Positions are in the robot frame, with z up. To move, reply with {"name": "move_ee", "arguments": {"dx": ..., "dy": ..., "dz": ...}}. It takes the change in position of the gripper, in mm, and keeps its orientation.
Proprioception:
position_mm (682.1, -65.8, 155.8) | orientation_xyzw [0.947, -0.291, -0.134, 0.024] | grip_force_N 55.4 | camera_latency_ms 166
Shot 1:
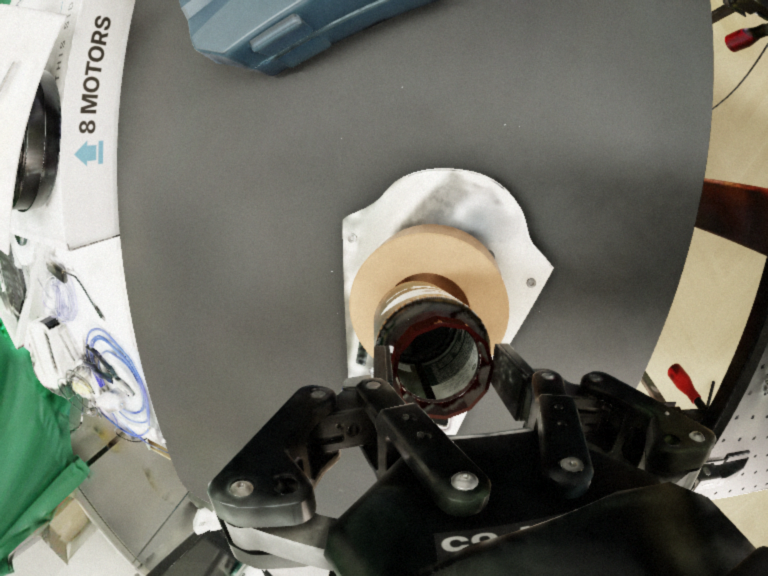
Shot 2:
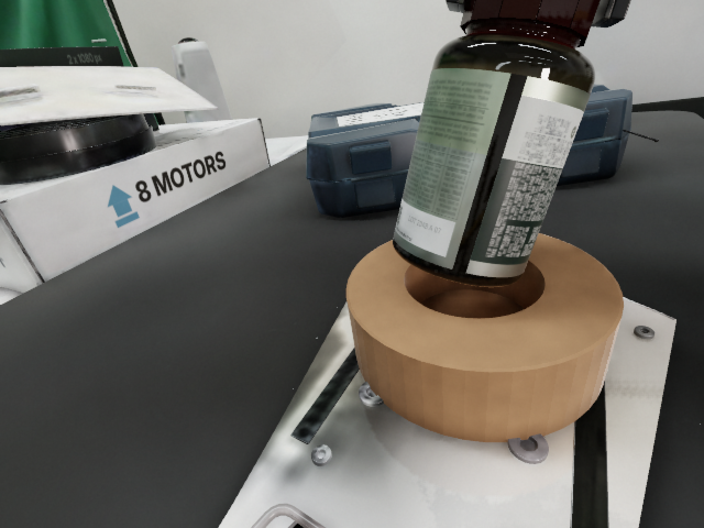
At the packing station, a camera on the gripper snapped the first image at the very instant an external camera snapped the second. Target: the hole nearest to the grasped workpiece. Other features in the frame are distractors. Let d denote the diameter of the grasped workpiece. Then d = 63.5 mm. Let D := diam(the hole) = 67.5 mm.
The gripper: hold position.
{"name": "move_ee", "arguments": {"dx": 0.0, "dy": 0.0, "dz": 0.0}}
